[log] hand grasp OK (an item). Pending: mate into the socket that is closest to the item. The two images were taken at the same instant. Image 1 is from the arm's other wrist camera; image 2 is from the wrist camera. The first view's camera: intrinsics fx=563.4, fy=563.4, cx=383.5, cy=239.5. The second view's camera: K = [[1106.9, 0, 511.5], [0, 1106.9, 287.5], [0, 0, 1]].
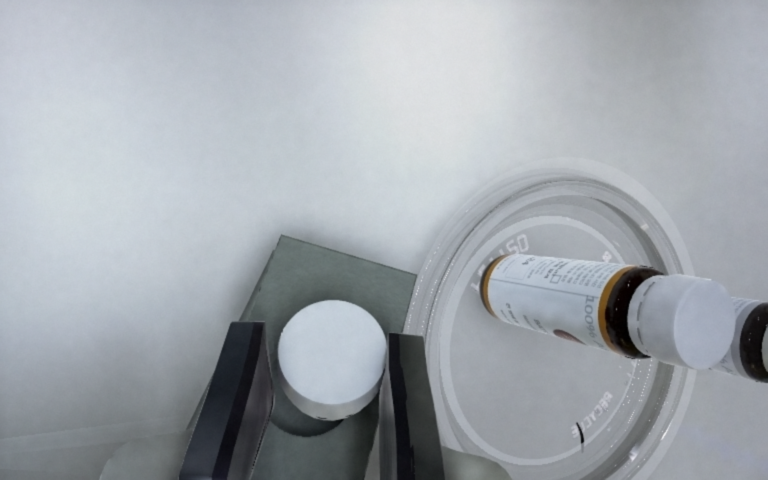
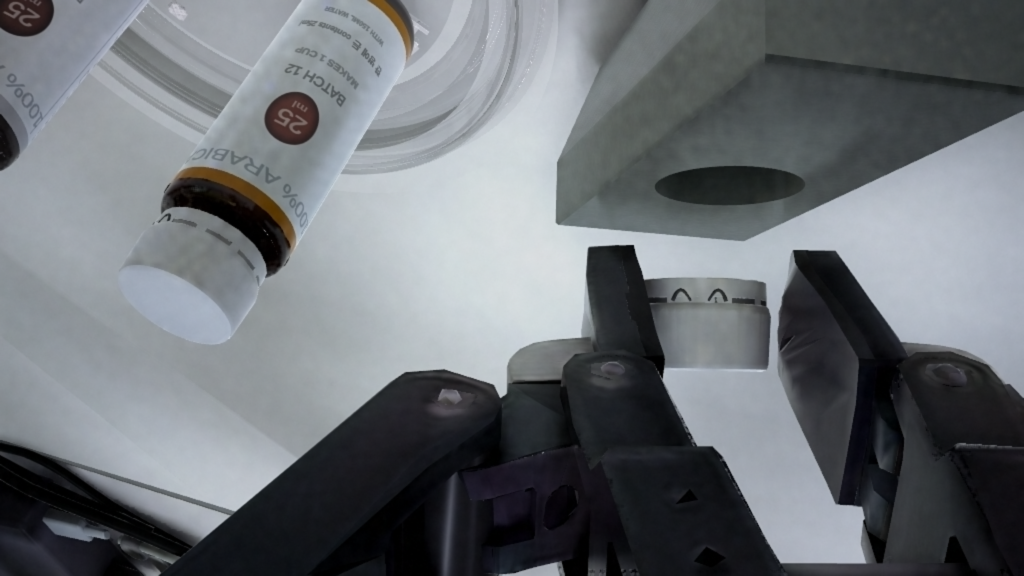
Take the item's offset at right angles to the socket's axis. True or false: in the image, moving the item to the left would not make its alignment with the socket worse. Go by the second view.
False

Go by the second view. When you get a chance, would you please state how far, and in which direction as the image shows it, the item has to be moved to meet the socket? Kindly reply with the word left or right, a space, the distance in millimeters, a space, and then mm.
right 4.8 mm

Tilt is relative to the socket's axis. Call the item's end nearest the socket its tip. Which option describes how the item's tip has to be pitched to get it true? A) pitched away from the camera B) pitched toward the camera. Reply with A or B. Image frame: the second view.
A
